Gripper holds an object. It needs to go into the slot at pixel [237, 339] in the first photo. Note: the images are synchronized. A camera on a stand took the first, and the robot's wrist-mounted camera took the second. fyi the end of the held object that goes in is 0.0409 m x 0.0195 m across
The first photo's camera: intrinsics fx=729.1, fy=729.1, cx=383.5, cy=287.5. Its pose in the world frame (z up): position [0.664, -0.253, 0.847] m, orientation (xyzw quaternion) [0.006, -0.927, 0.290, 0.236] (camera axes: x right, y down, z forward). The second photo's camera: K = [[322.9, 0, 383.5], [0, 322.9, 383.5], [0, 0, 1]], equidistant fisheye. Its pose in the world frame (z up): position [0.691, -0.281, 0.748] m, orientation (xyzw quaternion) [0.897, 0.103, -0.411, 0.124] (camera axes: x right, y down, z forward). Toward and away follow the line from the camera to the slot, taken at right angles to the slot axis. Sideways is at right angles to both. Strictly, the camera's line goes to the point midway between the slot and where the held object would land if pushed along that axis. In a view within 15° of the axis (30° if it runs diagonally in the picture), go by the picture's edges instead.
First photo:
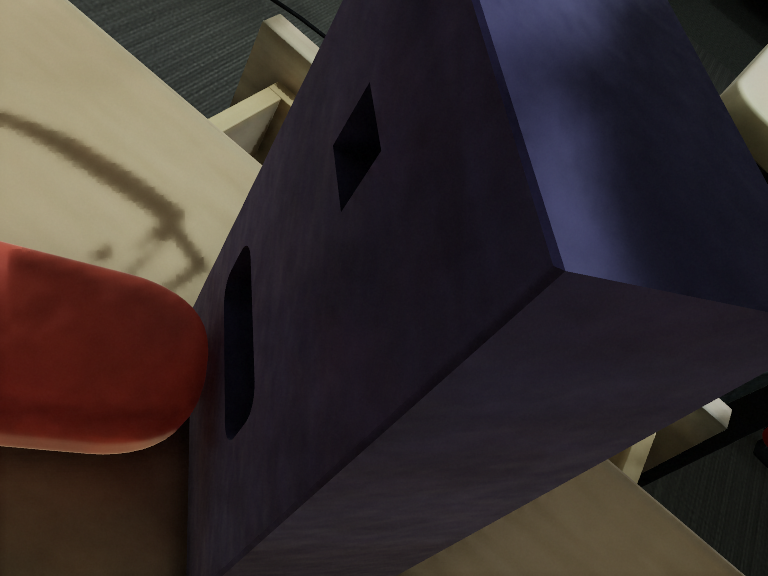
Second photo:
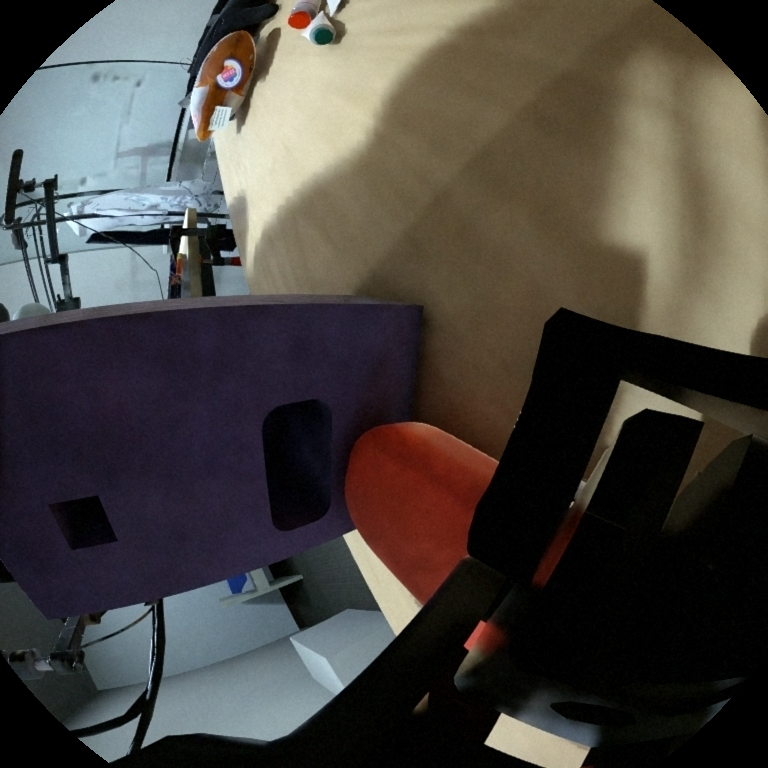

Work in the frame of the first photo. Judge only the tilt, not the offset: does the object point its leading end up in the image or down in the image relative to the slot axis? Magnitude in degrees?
Down, 4.6°
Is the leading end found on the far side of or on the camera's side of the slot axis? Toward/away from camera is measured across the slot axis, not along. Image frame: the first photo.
Far side
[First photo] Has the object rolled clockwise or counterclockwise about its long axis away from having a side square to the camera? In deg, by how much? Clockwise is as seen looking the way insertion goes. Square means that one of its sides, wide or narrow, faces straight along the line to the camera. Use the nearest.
Counterclockwise, 22.1°
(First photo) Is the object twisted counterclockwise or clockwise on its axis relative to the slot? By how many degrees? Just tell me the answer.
Clockwise, 6.7°
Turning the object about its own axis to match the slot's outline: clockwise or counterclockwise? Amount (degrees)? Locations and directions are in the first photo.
Counterclockwise, 6.7°
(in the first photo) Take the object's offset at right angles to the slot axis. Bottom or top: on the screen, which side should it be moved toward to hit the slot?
top
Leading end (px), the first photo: (199, 376)
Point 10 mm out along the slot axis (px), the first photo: (190, 333)
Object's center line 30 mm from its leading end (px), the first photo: (63, 352)
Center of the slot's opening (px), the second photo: (300, 471)
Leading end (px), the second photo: (367, 460)
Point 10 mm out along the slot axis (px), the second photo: (318, 490)
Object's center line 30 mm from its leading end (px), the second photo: (435, 520)
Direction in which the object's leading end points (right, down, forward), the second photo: [-0.60, -0.36, 0.71]
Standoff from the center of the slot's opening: 3 mm
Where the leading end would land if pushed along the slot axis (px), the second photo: (362, 457)
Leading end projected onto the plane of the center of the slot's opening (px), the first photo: (210, 377)
